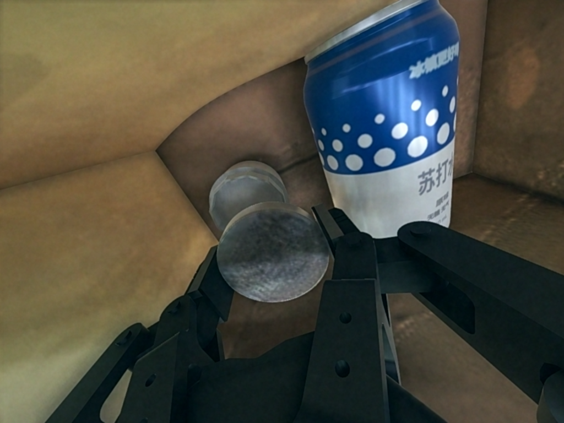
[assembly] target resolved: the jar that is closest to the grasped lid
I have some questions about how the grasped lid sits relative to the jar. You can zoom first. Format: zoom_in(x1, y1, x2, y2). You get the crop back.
zoom_in(190, 110, 430, 350)
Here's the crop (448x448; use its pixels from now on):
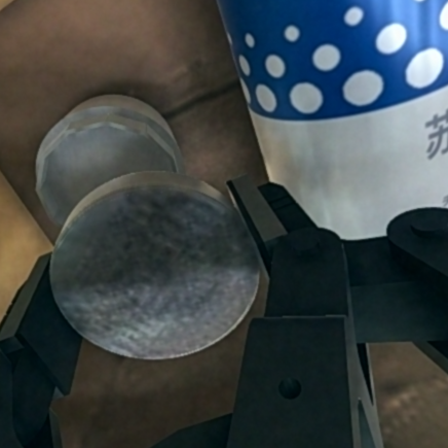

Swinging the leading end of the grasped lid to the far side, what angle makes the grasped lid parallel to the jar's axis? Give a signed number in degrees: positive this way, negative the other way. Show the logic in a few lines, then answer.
Leading end at (156, 259)
10 mm back along its center line: (155, 279)
If it were straight, that would be at (156, 283)
The difference has a component of 3.2 px to the near side
At about 2.75 px/mm, that's 3.2 / 2.75 = 1.2 mm
Its back end leans asin(1.2 / 10) = 7° that way, so its leading end points to the far side
So: -7

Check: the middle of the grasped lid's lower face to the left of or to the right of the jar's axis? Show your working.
Leading end at (156, 259), jar at (109, 190)
Gap along the axis ≈ 26.7 mm
Pushed straight on, it lands at (154, 209)
Its miss has a component of 46.6 px right
Scale that way ≈ 2.84 px/mm
Offset = 46.6 / 2.84 = 16.4 mm
So: right

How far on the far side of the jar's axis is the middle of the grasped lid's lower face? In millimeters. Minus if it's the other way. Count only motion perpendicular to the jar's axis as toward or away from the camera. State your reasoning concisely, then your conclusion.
Leading end at (156, 259), jar at (109, 190)
Gap along the axis ≈ 26.7 mm
Pushed straight on, it lands at (154, 209)
Its miss has a component of 15.6 px to the far side
Scale that way ≈ 2.41 px/mm
Offset = 15.6 / 2.41 = 6.5 mm
So: 6.5
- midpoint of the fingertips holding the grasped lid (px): (154, 244)
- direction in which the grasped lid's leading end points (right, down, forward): [-0.04, -0.39, 0.92]
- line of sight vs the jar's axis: 31°
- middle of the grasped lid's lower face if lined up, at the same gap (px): (100, 238)
